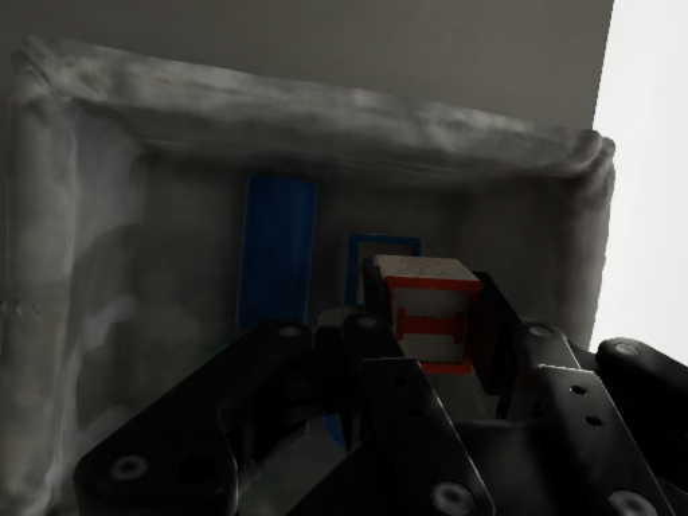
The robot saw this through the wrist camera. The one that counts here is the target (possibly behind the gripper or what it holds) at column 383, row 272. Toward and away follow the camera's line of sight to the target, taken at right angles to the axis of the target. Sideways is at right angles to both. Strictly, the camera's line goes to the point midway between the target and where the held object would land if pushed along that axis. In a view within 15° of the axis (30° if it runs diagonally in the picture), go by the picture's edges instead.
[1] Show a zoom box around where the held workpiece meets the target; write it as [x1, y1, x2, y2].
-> [340, 180, 550, 390]
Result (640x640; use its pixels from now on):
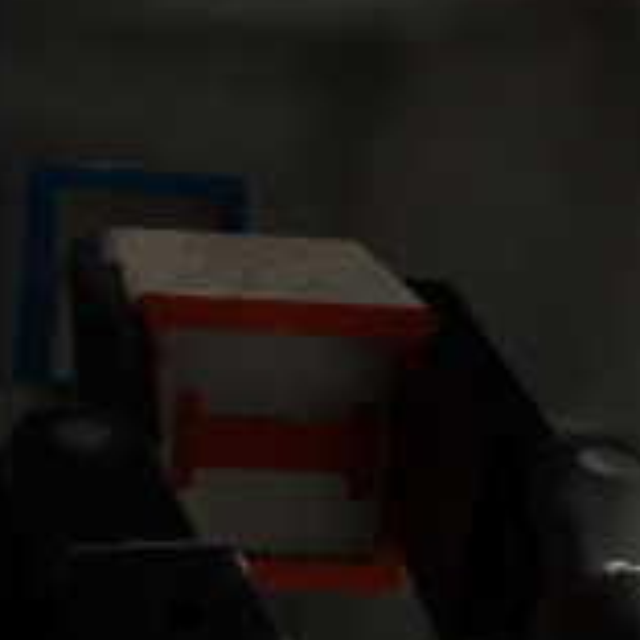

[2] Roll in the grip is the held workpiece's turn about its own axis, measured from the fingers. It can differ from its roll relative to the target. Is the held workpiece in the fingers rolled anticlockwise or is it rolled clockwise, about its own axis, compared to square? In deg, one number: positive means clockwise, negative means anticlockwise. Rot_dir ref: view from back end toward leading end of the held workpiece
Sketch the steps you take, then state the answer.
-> Across its leading end, its midline runs from [94, 353] to [346, 365]
Square in the fingers, that would run from [94, 352] to [346, 366]
So it's rolled about 0°
Final answer: 0

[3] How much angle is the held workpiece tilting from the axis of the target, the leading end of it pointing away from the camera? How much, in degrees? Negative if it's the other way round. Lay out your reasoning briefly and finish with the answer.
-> Leading end at [221, 359]
20 mm back along its center line: [250, 417]
If it were straight, that would be at [278, 385]
The difference has a component of 12.2 px nearer to the camera
At about 9.28 px/mm, that's 12.2 / 9.28 = 1.3 mm
Its back end leans asin(1.3 / 20) = 4° that way, so its leading end points further from the camera
Final answer: +4

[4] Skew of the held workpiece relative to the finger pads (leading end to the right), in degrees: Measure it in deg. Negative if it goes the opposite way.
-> 0

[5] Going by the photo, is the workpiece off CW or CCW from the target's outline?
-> It's off 2° CCW.

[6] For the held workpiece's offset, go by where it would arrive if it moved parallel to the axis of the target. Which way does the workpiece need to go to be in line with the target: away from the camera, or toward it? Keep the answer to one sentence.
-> It needs to go toward the camera.

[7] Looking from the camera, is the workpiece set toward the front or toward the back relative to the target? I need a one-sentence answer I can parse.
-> It is set toward the back.

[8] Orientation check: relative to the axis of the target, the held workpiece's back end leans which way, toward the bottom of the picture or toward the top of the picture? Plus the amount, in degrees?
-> Down, 12 deg

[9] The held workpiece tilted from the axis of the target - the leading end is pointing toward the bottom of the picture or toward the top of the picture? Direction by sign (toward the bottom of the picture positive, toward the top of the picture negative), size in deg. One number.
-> -12

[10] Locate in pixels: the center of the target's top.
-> [132, 280]

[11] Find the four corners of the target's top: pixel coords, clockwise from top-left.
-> [28, 159], [250, 176], [232, 398], [11, 387]

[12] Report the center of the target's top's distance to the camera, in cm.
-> 21.0 cm

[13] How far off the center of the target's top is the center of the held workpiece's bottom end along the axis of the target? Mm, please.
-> Unclear from nearly end-on: about 18 to 40 mm. A side view would help.

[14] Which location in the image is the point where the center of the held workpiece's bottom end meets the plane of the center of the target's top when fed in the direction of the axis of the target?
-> [161, 332]
